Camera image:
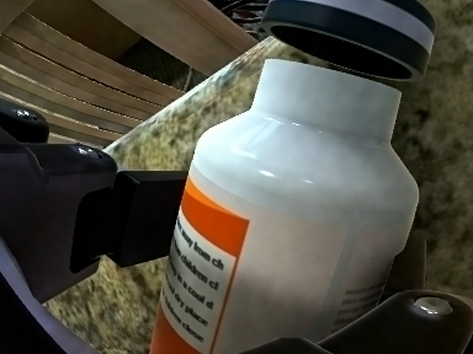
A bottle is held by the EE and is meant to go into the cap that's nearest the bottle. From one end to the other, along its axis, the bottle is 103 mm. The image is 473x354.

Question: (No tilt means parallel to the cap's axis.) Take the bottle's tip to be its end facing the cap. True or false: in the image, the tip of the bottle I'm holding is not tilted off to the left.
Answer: False
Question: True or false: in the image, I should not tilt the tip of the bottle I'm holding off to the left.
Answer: True
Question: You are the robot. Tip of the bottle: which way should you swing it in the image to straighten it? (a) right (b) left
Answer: a
